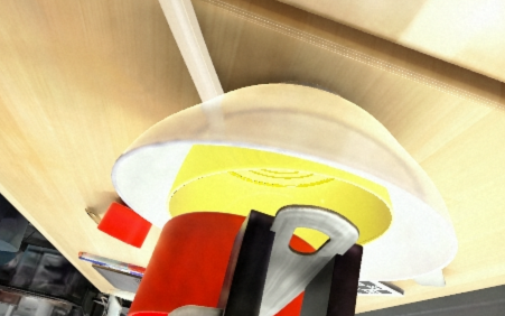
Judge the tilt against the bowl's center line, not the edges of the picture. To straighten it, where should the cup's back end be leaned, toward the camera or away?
It should be leaned away from the camera.

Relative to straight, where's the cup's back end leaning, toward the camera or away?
It's leaning toward the camera.

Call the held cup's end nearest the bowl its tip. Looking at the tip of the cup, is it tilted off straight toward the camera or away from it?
Away

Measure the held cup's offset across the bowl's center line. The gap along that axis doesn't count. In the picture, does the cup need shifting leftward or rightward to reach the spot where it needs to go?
It needs shifting rightward.
